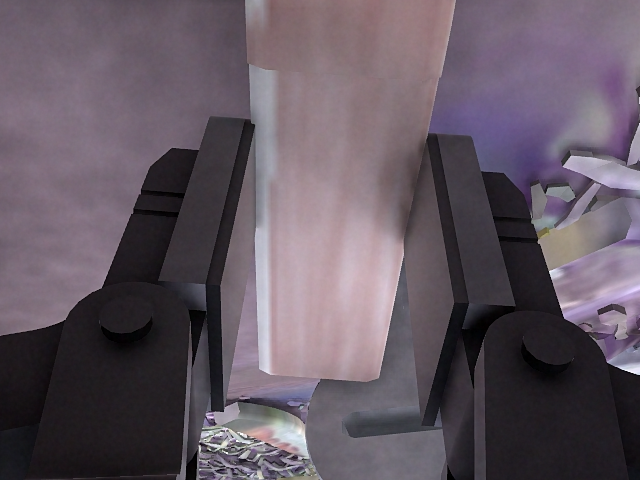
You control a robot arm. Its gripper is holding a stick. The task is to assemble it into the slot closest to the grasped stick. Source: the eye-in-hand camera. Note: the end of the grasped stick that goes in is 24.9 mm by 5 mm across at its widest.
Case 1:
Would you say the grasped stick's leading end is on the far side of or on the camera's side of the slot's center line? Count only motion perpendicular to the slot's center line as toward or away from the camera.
far side
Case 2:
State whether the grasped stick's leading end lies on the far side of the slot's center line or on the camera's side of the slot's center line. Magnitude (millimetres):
far side, 9.9 mm
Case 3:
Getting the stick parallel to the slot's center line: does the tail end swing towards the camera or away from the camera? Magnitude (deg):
0 degrees
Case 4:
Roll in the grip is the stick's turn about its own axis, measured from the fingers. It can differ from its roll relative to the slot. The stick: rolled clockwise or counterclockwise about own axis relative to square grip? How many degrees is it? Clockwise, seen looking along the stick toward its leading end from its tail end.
clockwise, 1 degree
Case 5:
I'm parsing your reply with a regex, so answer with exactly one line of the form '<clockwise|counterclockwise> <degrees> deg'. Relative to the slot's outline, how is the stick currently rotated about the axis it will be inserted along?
clockwise 4 deg
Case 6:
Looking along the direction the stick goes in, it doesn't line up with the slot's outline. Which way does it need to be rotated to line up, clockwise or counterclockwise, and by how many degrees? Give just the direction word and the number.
counterclockwise 4
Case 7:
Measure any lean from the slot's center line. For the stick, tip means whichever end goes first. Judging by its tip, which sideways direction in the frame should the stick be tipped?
Right
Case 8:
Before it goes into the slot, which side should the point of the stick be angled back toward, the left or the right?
It should be angled back toward the right.
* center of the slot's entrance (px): (399, 420)
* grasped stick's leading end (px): (319, 367)
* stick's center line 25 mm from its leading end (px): (325, 295)
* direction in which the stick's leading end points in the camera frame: [-0.05, 0.66, 0.75]
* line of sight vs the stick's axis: 32 degrees
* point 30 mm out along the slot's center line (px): (379, 358)
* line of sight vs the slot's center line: 23 degrees
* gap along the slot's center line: 17.4 mm
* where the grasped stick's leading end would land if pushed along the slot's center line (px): (335, 401)
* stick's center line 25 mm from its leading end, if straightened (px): (290, 307)
